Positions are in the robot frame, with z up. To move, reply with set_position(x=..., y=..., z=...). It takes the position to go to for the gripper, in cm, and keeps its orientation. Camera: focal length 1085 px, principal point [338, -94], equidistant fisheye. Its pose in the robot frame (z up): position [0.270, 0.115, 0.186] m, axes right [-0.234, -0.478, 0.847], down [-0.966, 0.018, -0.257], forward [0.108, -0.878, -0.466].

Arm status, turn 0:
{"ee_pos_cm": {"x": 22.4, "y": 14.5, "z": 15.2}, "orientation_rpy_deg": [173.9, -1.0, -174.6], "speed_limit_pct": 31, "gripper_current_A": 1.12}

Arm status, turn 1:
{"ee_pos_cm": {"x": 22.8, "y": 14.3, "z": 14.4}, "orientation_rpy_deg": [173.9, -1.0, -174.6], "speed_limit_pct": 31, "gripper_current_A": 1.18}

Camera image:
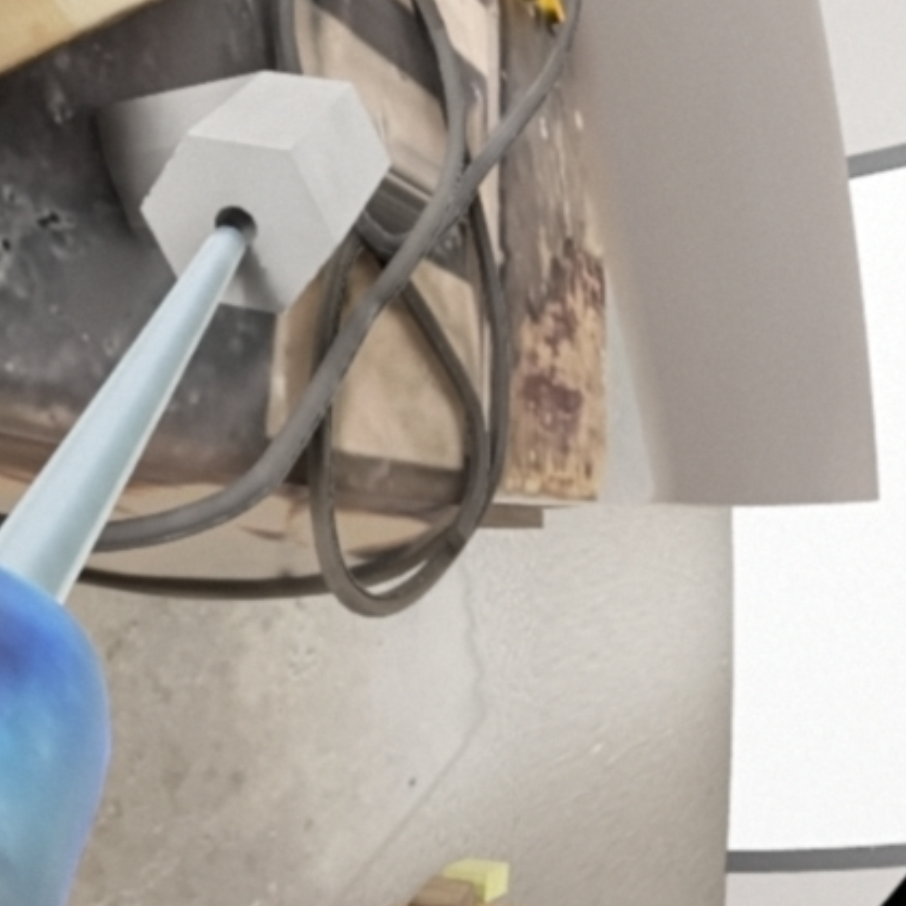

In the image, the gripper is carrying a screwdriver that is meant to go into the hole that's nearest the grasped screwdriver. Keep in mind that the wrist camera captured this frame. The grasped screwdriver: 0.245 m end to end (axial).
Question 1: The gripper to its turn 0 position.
set_position(x=22.4, y=14.5, z=15.2)
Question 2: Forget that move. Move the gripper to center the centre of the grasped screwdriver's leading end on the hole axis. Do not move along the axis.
set_position(x=23.0, y=14.3, z=14.5)
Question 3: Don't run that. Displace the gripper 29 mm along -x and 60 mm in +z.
set_position(x=19.9, y=14.3, z=20.4)
